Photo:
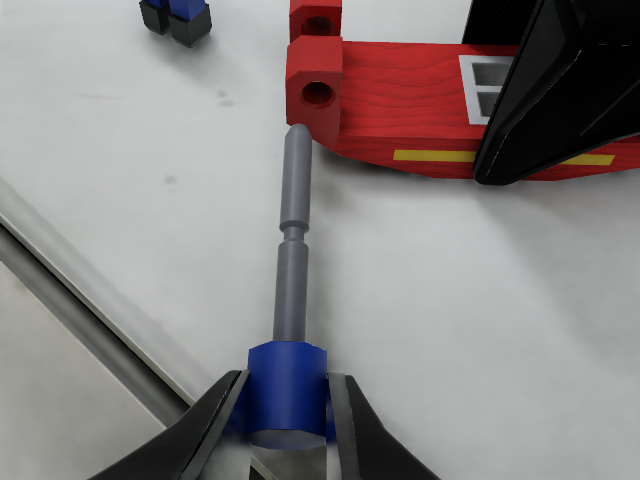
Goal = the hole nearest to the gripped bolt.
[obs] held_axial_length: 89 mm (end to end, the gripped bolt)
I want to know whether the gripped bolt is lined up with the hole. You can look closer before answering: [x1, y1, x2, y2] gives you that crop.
[200, 0, 510, 310]
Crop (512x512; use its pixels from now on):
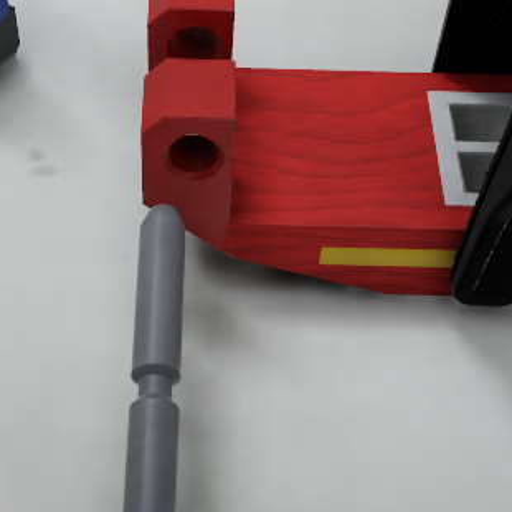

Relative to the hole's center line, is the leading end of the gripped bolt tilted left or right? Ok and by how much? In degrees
Right, 1°

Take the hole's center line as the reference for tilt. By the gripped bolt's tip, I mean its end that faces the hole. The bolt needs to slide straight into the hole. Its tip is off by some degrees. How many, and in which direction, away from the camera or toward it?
2 degrees, toward the camera.

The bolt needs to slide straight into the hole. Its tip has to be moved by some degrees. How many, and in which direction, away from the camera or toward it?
2 degrees, away from the camera.

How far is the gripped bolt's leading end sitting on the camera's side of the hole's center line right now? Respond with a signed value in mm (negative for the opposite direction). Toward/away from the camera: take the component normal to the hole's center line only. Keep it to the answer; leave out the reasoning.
-7.3

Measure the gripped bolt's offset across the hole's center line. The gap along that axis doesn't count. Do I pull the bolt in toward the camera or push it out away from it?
Pull it in toward the camera, 7.3 mm.

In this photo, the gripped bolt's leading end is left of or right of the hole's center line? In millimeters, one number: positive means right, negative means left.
-5.0

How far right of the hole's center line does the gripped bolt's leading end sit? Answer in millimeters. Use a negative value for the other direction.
-5.0
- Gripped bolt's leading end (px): (163, 212)
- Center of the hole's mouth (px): (195, 48)
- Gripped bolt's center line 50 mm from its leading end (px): (151, 465)
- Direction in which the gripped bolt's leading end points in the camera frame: [0.02, -0.86, 0.51]
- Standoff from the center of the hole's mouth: 34.7 mm
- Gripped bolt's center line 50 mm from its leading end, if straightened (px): (154, 460)
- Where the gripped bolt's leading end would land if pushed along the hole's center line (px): (168, 78)
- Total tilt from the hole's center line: 2°
